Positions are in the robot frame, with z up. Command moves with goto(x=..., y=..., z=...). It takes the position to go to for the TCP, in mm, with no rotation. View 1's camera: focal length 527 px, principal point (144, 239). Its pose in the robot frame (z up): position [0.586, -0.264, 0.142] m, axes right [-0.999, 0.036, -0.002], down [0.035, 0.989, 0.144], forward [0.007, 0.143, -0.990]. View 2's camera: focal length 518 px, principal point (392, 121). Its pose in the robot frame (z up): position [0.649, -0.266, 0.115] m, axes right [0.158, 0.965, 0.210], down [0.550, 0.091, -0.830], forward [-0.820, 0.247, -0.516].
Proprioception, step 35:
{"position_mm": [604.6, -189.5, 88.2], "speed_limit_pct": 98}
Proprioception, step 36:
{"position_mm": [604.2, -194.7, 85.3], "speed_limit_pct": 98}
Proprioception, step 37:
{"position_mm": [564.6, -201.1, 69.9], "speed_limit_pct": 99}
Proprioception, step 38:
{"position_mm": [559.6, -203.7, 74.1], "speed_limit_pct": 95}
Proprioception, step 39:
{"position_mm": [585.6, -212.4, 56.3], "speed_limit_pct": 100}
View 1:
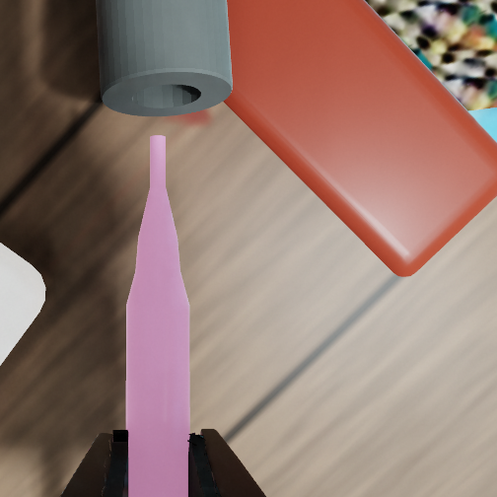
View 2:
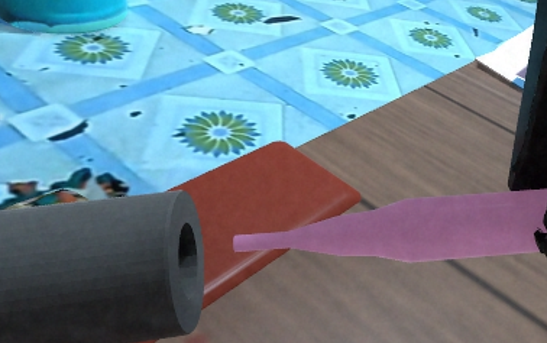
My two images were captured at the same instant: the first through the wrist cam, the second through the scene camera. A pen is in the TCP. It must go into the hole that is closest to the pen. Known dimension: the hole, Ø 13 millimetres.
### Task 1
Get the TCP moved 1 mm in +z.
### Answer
goto(x=585.6, y=-212.4, z=57.3)

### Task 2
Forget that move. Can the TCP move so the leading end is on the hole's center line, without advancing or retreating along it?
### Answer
goto(x=583.4, y=-211.4, z=51.7)

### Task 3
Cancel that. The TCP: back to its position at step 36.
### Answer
goto(x=604.2, y=-194.7, z=85.3)
